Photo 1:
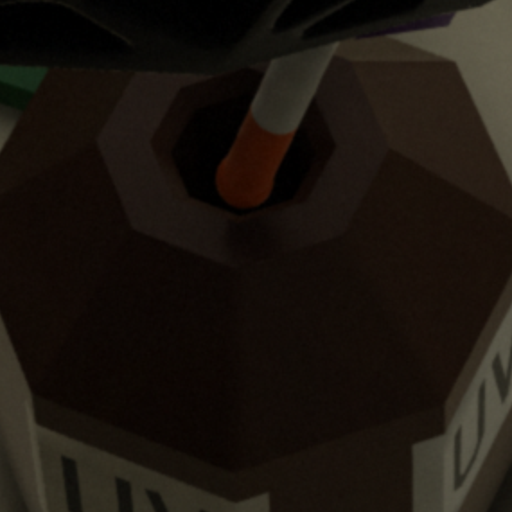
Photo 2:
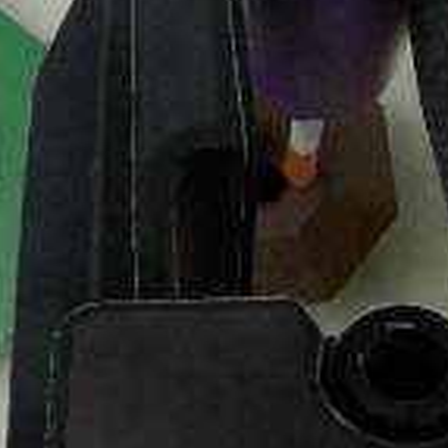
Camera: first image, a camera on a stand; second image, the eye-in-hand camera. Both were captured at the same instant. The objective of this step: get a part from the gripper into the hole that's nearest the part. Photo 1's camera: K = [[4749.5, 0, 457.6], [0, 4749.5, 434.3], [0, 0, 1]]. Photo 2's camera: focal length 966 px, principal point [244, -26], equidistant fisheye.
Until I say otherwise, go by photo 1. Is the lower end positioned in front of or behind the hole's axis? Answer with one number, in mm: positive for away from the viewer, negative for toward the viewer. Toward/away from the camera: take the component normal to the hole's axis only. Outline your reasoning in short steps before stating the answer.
Lower end at [237, 194], hole at [242, 144]
Gap along the axis ≈ 2.5 mm
Pushed straight in, it lands at [238, 211]
Its miss has a component of 66.9 px toward the viewer
Scale that way ≈ 10.4 px/mm
Offset = 66.9 / 10.4 = 6.4 mm
Answer: -6.4
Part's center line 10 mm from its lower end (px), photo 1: [269, 126]
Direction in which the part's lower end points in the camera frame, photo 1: [-0.29, 0.49, 0.82]
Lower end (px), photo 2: [298, 175]
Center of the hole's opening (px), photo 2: [257, 166]
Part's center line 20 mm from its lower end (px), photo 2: [308, 114]
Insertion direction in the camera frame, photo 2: [0.04, 0.33, 0.94]
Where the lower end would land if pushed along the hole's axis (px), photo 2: [298, 177]
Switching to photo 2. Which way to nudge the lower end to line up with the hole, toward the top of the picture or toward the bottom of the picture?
Up
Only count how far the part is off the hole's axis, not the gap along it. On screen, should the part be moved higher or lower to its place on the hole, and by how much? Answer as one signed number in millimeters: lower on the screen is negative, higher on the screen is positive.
+1.8 mm
